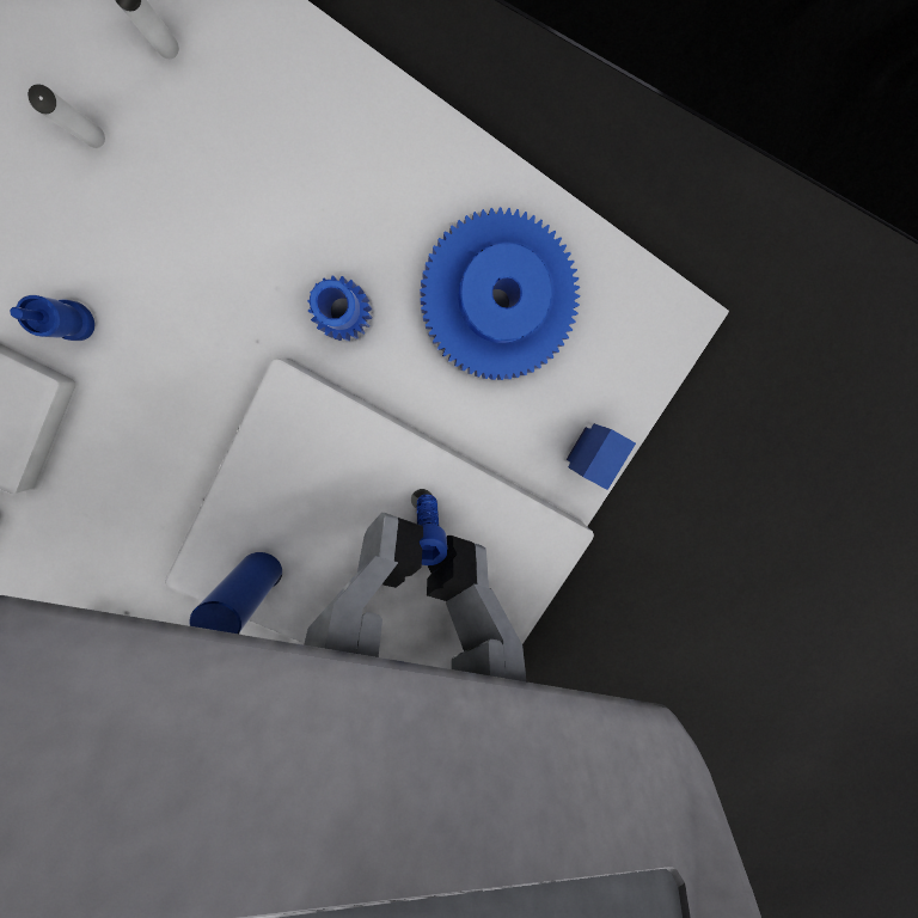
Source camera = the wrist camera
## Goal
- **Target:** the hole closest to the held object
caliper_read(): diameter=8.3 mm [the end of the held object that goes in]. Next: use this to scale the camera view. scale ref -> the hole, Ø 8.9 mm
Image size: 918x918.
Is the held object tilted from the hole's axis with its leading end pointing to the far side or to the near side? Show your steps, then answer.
Leading end at (426, 501)
20 mm back along its center line: (428, 535)
If it were straight, that would be at (427, 519)
The difference has a component of 17.7 px to the far side
At about 2.61 px/mm, that's 17.7 / 2.61 = 6.8 mm
Its rear end leans asin(6.8 / 20) = 20° that way, so its leading end points to the near side
So: Near side
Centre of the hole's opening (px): (422, 499)
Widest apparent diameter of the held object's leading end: 21 px
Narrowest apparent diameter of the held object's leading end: 16 px
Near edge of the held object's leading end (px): (427, 493)
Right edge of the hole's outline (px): (433, 499)
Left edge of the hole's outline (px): (411, 499)
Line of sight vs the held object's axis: 38°
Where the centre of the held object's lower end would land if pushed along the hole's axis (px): (426, 499)
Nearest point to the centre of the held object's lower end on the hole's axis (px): (422, 502)
